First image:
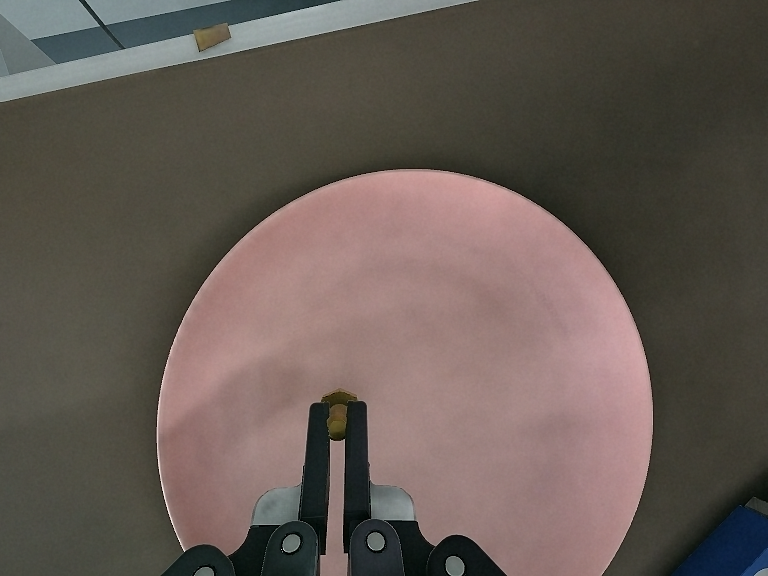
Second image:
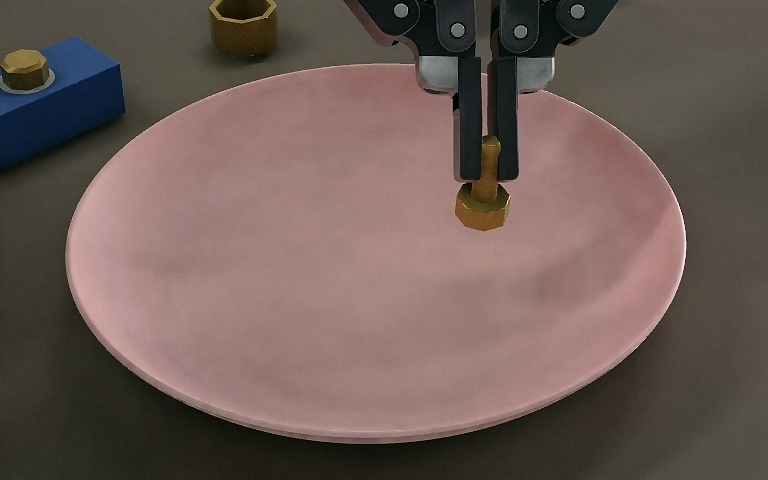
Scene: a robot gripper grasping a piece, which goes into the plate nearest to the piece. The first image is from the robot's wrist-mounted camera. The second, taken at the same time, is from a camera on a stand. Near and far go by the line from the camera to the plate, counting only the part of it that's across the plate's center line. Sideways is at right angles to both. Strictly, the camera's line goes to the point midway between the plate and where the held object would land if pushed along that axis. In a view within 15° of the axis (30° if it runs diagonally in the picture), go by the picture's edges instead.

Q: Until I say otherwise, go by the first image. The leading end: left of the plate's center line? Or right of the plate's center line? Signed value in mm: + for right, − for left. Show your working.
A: Leading end at [339, 411], plate at [427, 418]
Gap along the axis ≈ 2.8 mm
Pushed straight in, it lands at [339, 409]
Its miss has a component of 73.7 px left
Scale that way ≈ 2.62 px/mm
Offset = 73.7 / 2.62 = 28.1 mm
=> -28.1

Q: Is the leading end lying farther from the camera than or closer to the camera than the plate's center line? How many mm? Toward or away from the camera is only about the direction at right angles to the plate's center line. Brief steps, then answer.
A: The first image: leading end at [339, 411], plate at [427, 418]
The second image: leading end at [481, 217], plate at [373, 222]
Let g be the gap along the axis, d the offset away from the first image's camera, and s the offset to the right in the first image
s ≈ -28.1 mm
In the first image it looks -23.8 mm out along the axis: 0.34 g + 0.91 d + 0.23 s = -23.8
In the second image it looks 0.9 mm out along the axis: 0.81 g + 0.5 d - 0.31 s = 0.9
Solving: g = 2.8 mm, d = -20.1 mm
=> 20.1 mm closer

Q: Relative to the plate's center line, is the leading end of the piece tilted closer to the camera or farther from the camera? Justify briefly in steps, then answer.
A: Leading end at [339, 411]
30 mm back along its center line: [337, 428]
If it were straight, that would be at [342, 435]
The difference has a component of 8.8 px closer to the camera
At about 3.29 px/mm, that's 8.8 / 3.29 = 2.7 mm
Its rear end leans asin(2.7 / 30) = 5° that way, so its leading end points farther from the camera
=> Farther

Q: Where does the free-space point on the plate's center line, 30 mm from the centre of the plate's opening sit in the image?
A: [450, 442]

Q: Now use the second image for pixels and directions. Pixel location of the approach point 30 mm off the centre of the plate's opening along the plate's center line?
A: [371, 144]

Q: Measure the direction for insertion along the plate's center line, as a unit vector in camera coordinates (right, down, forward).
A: [0.01, 0.80, 0.60]

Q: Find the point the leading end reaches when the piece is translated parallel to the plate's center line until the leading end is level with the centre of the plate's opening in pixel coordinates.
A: [481, 224]

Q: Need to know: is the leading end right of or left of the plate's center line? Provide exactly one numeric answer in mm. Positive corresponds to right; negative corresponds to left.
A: +34.6

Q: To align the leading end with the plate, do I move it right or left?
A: Left

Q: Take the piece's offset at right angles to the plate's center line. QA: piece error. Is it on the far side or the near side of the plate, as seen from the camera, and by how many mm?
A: Near side, 1.0 mm

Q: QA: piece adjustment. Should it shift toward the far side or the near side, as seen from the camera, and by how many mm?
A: Far side, 1.0 mm
